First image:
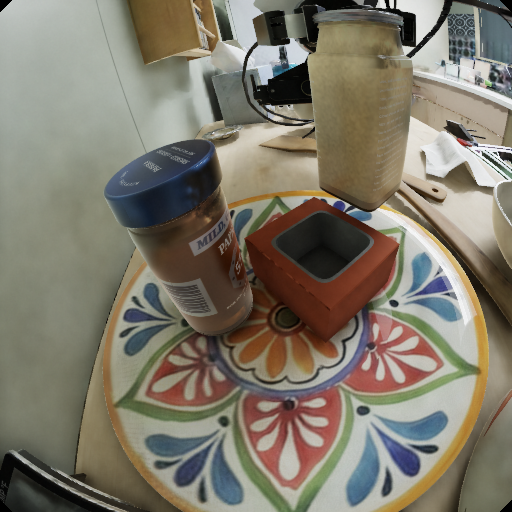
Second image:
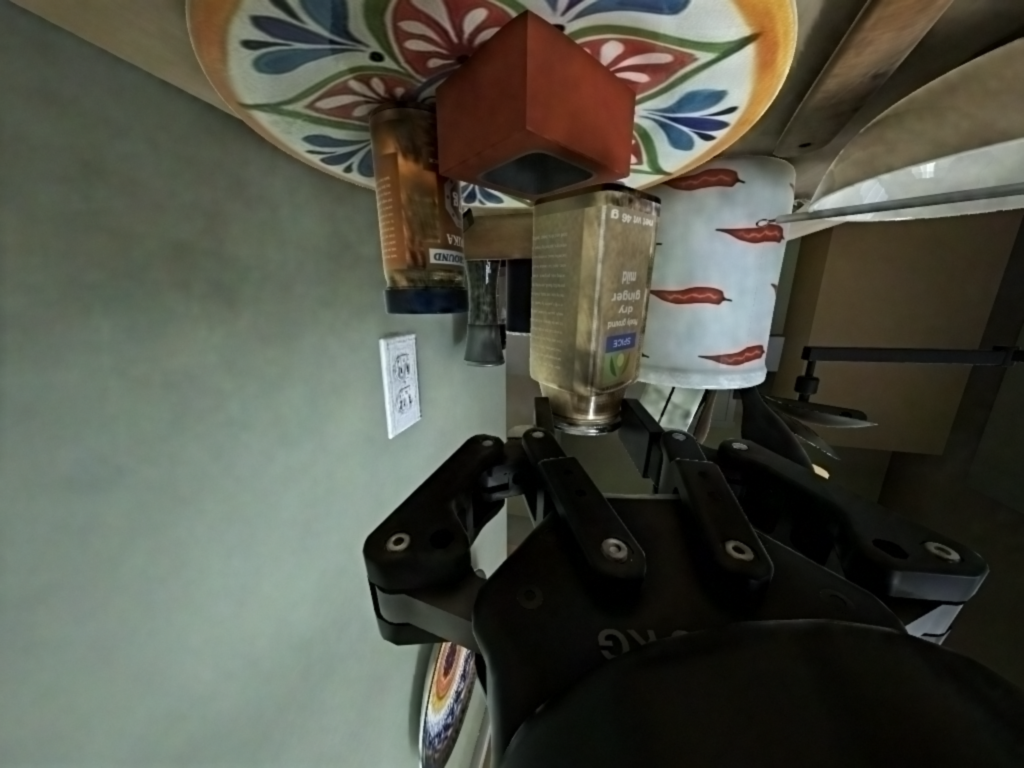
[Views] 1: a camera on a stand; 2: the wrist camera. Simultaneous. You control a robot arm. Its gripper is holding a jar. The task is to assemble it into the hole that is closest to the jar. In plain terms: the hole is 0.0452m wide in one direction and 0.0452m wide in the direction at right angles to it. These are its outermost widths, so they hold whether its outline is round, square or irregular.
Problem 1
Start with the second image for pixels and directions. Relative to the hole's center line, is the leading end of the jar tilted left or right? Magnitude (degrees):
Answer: Right, 1 deg

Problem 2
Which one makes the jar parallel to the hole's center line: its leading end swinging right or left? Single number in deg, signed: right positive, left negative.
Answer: -1

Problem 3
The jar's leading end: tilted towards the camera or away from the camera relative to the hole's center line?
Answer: Towards

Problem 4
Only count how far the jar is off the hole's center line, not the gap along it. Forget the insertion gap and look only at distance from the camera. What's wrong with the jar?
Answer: Too close to the camera.
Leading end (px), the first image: (360,186)
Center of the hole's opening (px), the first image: (322,241)
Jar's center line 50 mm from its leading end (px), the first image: (363,112)
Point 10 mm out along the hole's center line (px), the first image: (323,228)
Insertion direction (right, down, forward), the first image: [0.18, 0.69, 0.70]
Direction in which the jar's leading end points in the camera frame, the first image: [0.20, 0.64, 0.74]
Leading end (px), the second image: (596,198)
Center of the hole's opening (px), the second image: (536,177)
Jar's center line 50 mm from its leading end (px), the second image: (587,314)
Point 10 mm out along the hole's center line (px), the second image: (535,198)
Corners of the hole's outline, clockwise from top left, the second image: (475,178), (537,149), (598,176), (535,196)
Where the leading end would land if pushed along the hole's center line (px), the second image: (599,149)
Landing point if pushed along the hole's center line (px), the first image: (358,210)
